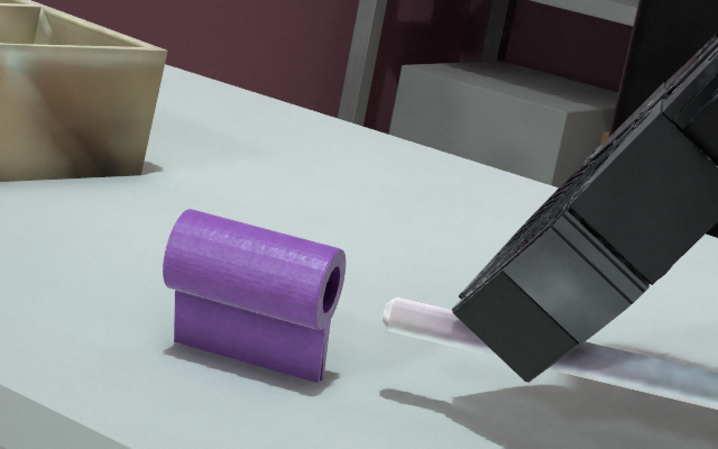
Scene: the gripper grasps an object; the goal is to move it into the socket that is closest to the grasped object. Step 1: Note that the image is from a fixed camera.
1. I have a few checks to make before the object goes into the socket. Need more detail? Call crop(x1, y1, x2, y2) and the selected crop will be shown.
crop(300, 170, 520, 390)
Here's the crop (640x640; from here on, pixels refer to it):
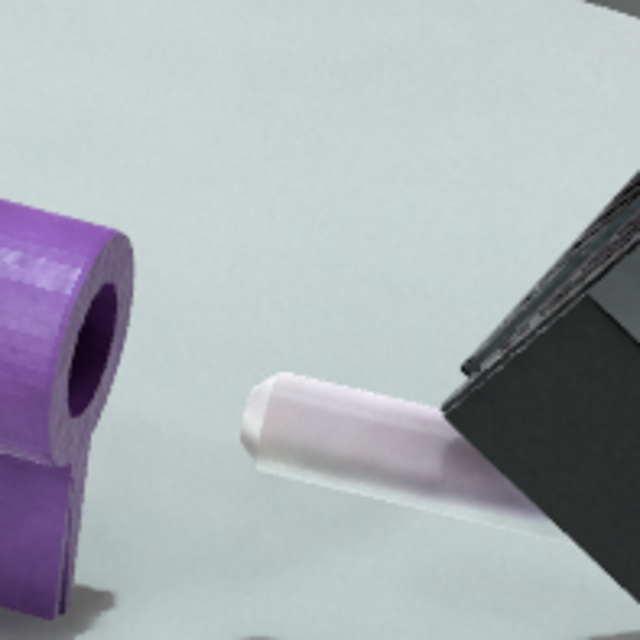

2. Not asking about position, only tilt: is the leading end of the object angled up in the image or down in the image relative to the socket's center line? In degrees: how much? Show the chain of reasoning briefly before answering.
Leading end at (247, 415)
20 mm back along its center line: (469, 468)
If it were straight, that would be at (464, 475)
The difference has a component of 7.7 px up in the image
At about 11.56 px/mm, that's 7.7 / 11.56 = 0.7 mm
Its back end leans asin(0.7 / 20) = 2° that way, so its leading end points down in the image
Answer: down, 2 degrees

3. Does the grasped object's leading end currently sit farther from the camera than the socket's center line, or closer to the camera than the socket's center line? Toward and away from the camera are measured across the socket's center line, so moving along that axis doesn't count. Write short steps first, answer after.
Leading end at (247, 415), socket at (92, 350)
Gap along the axis ≈ 12.9 mm
Pushed straight in, it lands at (110, 377)
Its miss has a component of 24.7 px farther from the camera
Scale that way ≈ 2.85 px/mm
Offset = 24.7 / 2.85 = 8.7 mm
Answer: farther
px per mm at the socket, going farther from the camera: 2.9
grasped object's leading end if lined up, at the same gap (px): (232, 388)
